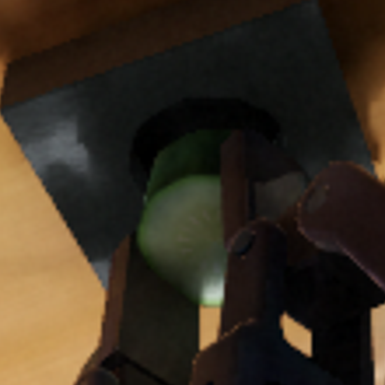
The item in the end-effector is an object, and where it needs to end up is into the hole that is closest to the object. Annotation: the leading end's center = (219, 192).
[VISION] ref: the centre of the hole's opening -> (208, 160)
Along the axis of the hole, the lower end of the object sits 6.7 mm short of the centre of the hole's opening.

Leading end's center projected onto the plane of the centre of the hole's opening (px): (216, 174)
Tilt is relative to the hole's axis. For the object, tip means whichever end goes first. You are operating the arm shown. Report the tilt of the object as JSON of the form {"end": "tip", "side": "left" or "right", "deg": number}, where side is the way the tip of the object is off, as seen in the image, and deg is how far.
{"end": "tip", "side": "right", "deg": 8}
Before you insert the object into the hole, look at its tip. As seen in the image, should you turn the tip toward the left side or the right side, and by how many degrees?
The left side, 8 degrees
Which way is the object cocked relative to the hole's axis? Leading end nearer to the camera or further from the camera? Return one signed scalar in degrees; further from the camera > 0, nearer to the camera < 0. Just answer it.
11
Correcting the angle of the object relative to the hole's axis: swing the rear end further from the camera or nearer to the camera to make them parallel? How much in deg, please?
Further, 11 degrees
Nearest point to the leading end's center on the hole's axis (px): (210, 177)
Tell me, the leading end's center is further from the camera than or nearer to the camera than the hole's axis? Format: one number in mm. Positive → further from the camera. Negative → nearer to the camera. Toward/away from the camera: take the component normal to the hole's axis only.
5
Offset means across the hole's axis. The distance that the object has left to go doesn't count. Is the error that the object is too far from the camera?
Yes
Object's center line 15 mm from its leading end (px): (215, 228)
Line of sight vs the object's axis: 33 degrees
